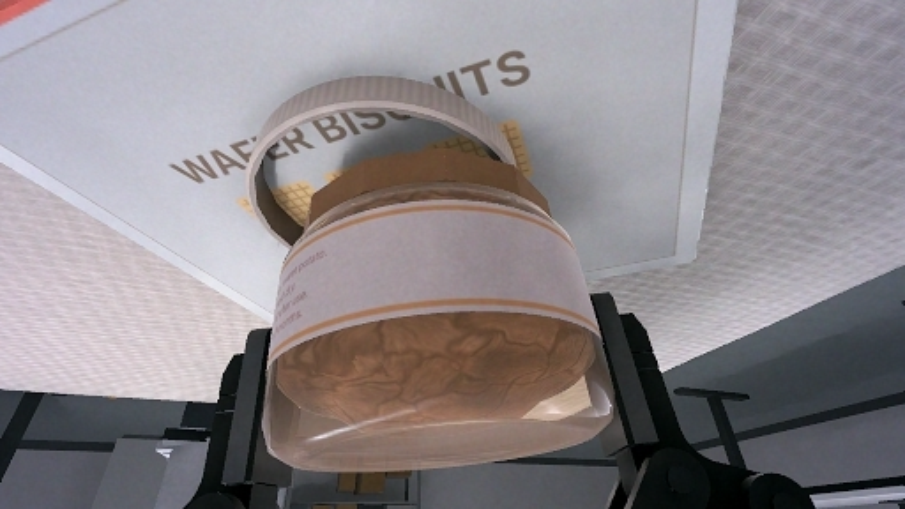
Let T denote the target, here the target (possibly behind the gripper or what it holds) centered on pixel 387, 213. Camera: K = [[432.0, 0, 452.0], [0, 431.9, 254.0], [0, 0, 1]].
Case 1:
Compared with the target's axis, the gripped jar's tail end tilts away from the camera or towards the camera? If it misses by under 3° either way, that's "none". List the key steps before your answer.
Leading end at (428, 235)
50 mm back along its center line: (439, 397)
If it were straight, that would be at (427, 395)
The difference has a component of 2.3 px away from the camera
At about 1.16 px/mm, that's 2.3 / 1.16 = 2.0 mm
Its tail end leans asin(2.0 / 50) = 2° that way, so its leading end points towards the camera
So: none
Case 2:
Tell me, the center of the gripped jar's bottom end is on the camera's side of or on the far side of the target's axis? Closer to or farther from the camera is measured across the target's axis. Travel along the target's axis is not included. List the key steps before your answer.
Leading end at (428, 235), target at (387, 213)
Gap along the axis ≈ 5.2 mm
Pushed straight in, it lands at (428, 222)
Its miss has a component of 7.4 px away from the camera
Scale that way ≈ 1.97 px/mm
Offset = 7.4 / 1.97 = 3.8 mm
So: far side
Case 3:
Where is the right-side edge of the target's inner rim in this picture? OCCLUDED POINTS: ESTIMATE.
(509, 219)
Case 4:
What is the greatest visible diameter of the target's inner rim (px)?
256 px
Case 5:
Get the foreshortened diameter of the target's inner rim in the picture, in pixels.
163 px
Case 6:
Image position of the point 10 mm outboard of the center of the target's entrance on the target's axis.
(385, 239)
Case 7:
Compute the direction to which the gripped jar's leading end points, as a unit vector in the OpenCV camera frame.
[-0.09, -0.85, 0.52]
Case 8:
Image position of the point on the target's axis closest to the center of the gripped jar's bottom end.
(386, 226)
